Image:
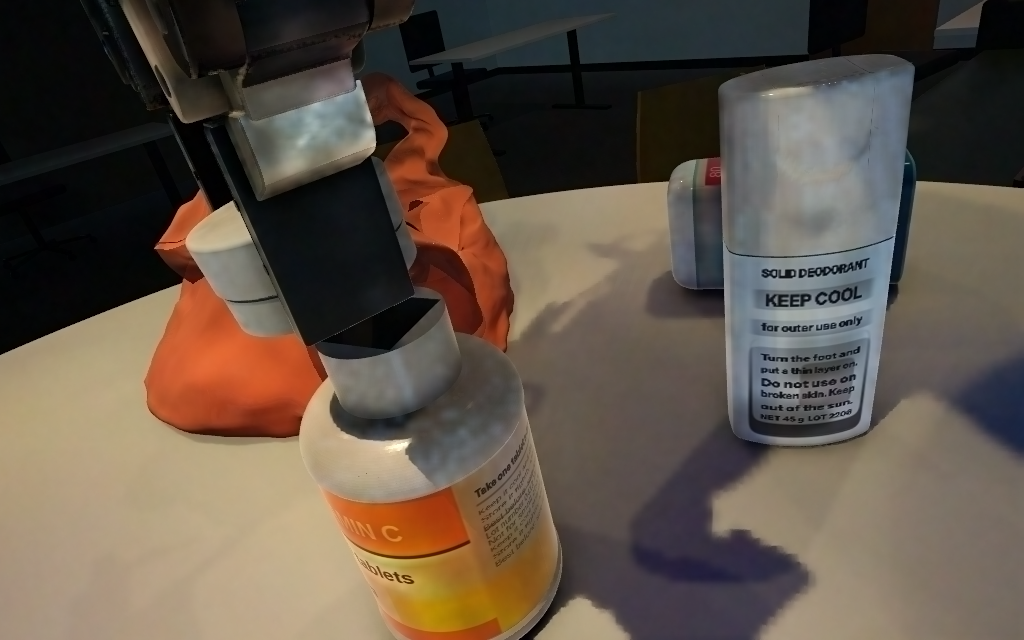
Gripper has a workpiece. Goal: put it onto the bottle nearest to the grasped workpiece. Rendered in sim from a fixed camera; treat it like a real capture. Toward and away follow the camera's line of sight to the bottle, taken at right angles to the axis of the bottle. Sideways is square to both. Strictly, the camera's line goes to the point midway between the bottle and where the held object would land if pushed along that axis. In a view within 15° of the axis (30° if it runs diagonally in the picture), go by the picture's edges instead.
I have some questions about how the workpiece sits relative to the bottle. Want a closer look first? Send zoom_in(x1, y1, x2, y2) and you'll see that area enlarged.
zoom_in(190, 190, 500, 500)
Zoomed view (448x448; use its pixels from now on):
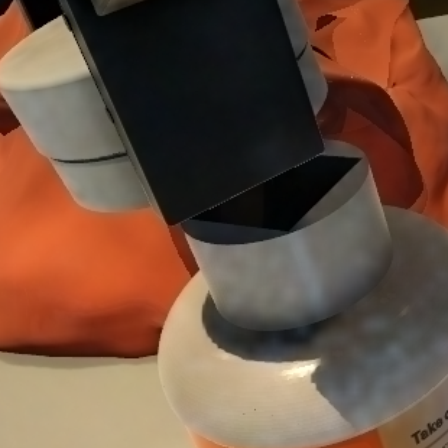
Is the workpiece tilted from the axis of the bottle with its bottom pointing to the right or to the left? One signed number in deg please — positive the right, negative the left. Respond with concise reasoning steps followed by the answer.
Bottom at [201, 132]
10 mm back along its center line: [169, 70]
If it were straight, that would be at [175, 68]
The difference has a component of 7.0 px to the left
At about 7.55 px/mm, that's 7.0 / 7.55 = 0.9 mm
Its back end leans asin(0.9 / 10) = 5° that way, so its bottom points to the right
So: +5
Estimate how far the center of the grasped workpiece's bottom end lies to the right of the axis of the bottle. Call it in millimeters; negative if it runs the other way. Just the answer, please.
-7.2
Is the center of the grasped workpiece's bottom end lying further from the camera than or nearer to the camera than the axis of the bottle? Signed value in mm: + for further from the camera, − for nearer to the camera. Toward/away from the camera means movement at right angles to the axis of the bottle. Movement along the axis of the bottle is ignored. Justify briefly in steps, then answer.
Bottom at [201, 132], bottle at [274, 187]
Gap along the axis ≈ 16.0 mm
Pushed straight on, it lands at [237, 224]
Its miss has a component of 21.6 px nearer to the camera
Scale that way ≈ 2.97 px/mm
Offset = 21.6 / 2.97 = 7.3 mm
So: -7.3
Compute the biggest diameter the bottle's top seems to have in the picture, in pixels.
200
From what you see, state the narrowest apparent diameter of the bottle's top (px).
89
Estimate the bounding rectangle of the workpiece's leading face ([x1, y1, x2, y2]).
[71, 66, 327, 212]
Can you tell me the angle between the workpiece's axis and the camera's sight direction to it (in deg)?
70
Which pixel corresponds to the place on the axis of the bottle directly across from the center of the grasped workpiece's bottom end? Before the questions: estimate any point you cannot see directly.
[242, 98]
